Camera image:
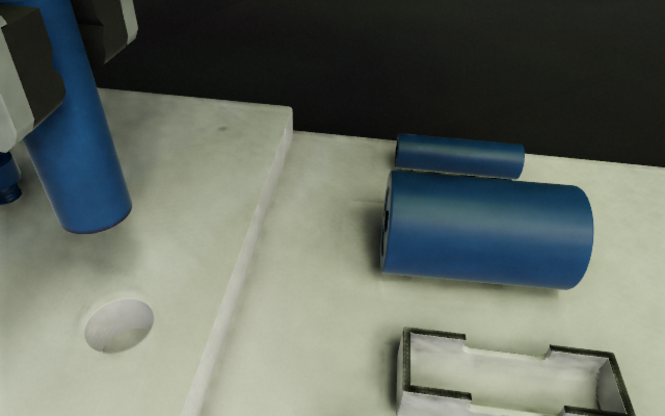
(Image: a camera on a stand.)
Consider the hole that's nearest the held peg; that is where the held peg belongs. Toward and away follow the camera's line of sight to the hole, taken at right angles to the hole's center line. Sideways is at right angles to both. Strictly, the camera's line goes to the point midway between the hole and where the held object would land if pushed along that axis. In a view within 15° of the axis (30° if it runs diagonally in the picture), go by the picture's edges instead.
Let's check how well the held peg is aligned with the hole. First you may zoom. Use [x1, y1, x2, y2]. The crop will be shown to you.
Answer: [0, 26, 390, 416]
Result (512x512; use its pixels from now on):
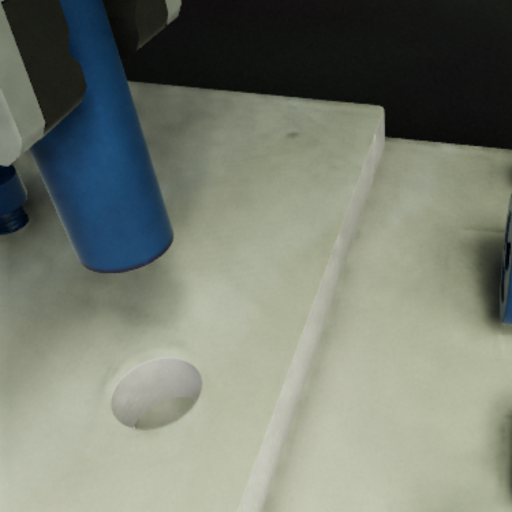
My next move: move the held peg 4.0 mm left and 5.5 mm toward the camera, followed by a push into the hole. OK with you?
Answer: Yes. It's already straight, so go ahead.
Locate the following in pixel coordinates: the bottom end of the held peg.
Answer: [127, 244]
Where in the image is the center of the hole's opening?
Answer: [157, 391]
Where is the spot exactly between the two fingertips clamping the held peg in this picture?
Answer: [66, 86]
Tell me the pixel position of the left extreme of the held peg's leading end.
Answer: [78, 260]
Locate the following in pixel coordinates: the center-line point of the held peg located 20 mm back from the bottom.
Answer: [90, 145]
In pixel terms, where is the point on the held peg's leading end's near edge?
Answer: [137, 271]
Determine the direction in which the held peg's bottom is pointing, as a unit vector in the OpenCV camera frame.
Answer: [-0.02, 0.77, 0.64]
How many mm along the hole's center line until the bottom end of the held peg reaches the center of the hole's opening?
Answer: 32.9 mm
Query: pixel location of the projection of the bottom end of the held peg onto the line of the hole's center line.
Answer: [109, 271]
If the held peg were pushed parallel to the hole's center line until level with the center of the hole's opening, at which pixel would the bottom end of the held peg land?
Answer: [170, 364]
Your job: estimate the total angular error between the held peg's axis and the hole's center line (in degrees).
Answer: 2°
